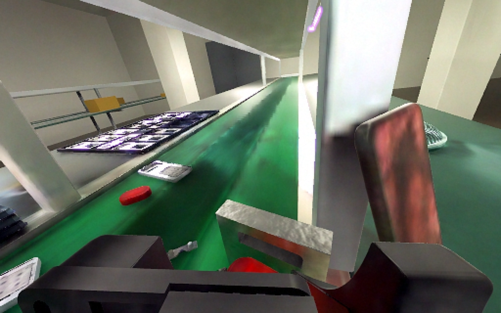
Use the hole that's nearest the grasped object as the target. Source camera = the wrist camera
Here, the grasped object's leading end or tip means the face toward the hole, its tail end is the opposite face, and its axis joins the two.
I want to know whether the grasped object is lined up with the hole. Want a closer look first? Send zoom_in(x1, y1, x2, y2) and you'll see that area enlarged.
zoom_in(210, 173, 350, 313)
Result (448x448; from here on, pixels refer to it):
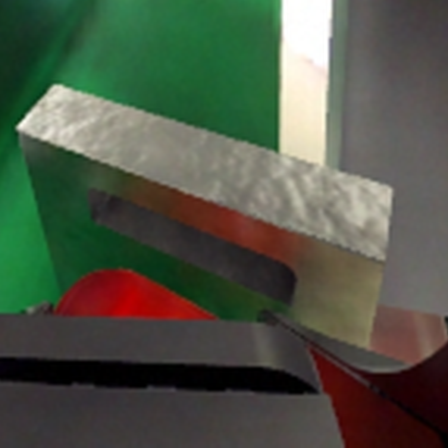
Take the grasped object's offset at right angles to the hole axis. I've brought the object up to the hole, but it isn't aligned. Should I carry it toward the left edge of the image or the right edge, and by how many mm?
The left edge, 6.4 mm
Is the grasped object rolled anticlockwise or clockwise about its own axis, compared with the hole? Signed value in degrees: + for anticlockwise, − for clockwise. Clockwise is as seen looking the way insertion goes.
-7.9
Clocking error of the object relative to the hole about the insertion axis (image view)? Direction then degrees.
CW 7.9 deg
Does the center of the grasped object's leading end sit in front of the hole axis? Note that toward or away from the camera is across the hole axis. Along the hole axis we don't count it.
No
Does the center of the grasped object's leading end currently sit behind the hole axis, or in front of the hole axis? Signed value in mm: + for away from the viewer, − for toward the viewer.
12.2
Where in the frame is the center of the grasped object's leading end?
[182, 307]
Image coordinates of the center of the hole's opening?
[182, 242]
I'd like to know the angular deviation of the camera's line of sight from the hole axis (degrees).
60.1
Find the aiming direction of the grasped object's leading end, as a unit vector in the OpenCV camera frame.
[0.47, -0.44, 0.77]
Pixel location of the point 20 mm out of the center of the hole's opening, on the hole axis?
[150, 315]
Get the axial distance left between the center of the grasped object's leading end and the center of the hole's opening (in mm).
8.6
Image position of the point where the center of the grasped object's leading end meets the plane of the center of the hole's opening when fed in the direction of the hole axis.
[194, 277]
